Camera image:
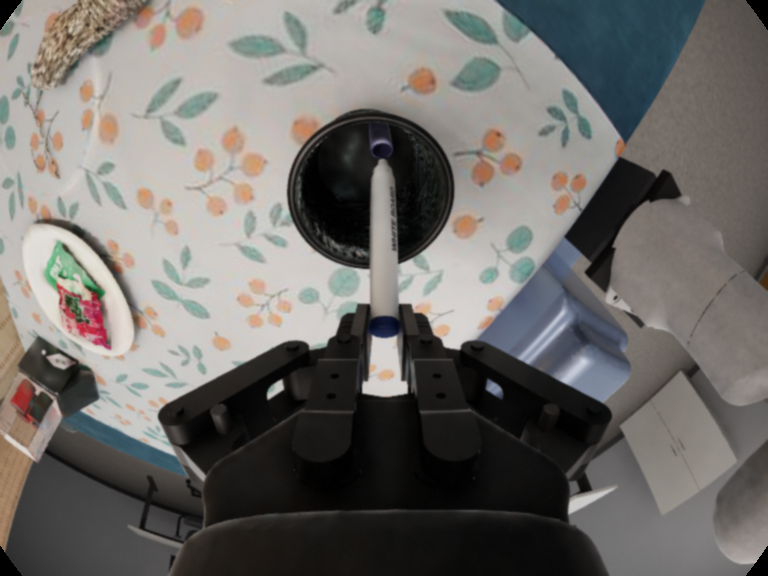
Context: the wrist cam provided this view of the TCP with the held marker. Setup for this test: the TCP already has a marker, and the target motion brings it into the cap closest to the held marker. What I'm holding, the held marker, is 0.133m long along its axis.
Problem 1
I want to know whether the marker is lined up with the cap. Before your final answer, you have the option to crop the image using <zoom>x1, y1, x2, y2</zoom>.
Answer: <zoom>330, 120, 430, 220</zoom>
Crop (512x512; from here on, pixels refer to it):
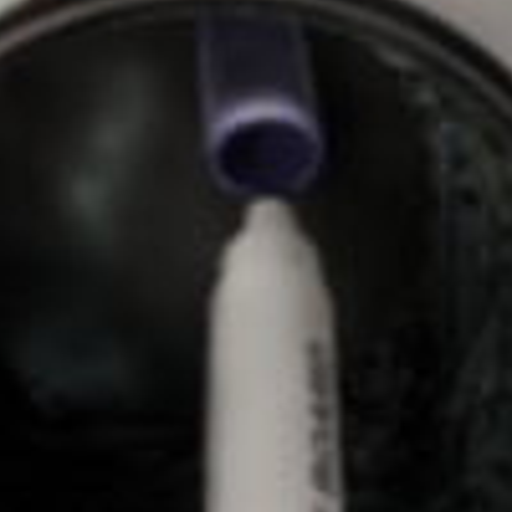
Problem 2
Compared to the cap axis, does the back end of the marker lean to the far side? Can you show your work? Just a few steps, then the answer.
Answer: Leading end at (269, 192)
50 mm back along its center line: (272, 436)
If it were straight, that would be at (305, 477)
The difference has a component of 39.2 px to the near side
At about 4.88 px/mm, that's 39.2 / 4.88 = 8.0 mm
Its back end leans asin(8.0 / 50) = 9° that way, so its leading end points to the far side
Answer: No
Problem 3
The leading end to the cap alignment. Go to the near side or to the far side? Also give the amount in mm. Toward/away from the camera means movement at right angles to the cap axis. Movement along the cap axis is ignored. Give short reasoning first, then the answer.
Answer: Leading end at (269, 192), cap at (266, 157)
Gap along the axis ≈ 3.6 mm
Pushed straight in, it lands at (267, 174)
Its miss has a component of 17.2 px to the far side
Scale that way ≈ 5.05 px/mm
Offset = 17.2 / 5.05 = 3.4 mm
Answer: Near side, 3.4 mm
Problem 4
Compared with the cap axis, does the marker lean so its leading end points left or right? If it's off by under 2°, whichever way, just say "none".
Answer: Right
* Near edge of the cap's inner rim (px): (261, 122)
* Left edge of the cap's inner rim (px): (217, 163)
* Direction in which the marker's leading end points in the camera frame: [-0.01, -0.86, 0.52]
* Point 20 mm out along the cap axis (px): (279, 259)
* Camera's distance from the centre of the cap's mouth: 23.3 cm
